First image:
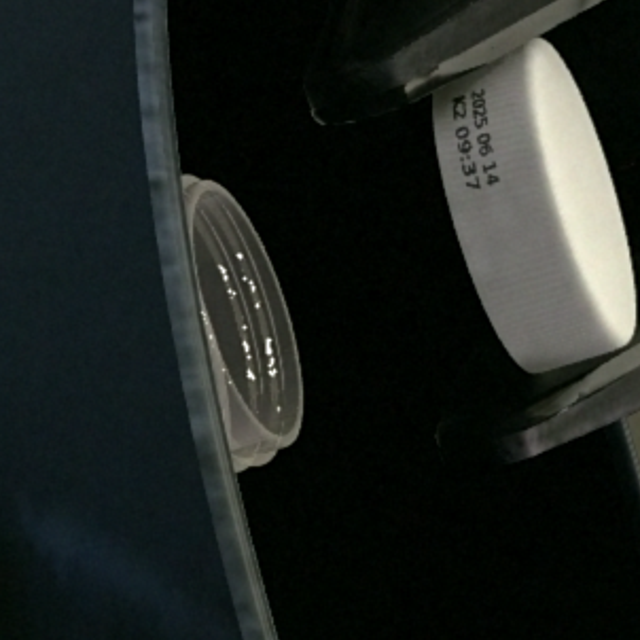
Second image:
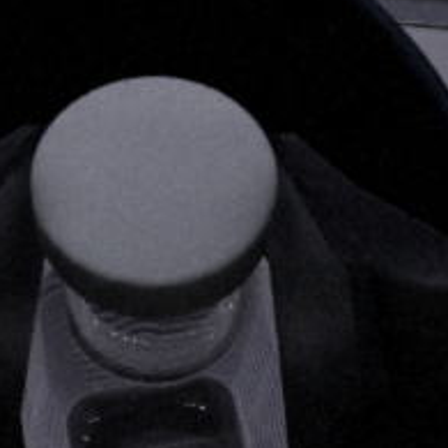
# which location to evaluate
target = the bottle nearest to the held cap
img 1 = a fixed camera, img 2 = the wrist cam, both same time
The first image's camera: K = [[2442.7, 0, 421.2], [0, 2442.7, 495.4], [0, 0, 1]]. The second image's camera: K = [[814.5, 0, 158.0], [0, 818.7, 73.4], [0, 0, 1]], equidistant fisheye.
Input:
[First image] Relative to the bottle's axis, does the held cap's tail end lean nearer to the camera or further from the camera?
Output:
nearer
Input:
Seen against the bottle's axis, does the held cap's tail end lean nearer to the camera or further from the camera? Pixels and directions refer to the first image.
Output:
nearer
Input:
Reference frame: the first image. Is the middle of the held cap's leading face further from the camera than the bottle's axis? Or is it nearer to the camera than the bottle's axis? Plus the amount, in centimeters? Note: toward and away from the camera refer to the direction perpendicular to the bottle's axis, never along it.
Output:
0.45 cm further
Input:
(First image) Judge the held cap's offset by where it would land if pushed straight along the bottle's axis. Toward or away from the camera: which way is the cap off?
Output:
Away from the camera
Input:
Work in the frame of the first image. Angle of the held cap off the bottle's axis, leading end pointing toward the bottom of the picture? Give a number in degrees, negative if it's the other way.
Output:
-1
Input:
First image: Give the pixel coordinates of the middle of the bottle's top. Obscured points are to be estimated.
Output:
[248, 312]
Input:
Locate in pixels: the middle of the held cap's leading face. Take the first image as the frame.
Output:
[491, 219]
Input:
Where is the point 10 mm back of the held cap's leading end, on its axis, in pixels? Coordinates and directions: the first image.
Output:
[567, 195]
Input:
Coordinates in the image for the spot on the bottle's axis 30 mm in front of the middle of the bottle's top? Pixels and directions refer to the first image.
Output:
[473, 242]
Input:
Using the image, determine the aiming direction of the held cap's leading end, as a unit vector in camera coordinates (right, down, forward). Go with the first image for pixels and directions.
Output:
[-0.93, 0.25, 0.28]
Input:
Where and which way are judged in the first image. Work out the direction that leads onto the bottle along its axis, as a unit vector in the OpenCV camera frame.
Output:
[-0.93, 0.27, 0.25]
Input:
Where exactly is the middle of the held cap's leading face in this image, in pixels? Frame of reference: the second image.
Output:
[154, 210]
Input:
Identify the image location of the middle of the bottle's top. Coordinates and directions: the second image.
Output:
[152, 265]
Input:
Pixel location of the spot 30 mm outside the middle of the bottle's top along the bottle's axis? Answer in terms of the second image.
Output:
[150, 192]
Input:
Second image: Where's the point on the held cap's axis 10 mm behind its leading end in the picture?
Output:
[153, 178]
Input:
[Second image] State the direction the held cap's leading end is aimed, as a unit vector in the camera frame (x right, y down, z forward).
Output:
[0.01, 0.64, 0.76]
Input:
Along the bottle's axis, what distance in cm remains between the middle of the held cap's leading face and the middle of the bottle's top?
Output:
3.21 cm
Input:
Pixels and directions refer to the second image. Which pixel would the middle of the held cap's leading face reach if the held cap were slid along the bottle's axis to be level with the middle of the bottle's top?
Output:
[156, 286]
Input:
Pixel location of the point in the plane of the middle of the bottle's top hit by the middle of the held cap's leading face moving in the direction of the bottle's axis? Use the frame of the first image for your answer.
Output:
[253, 293]
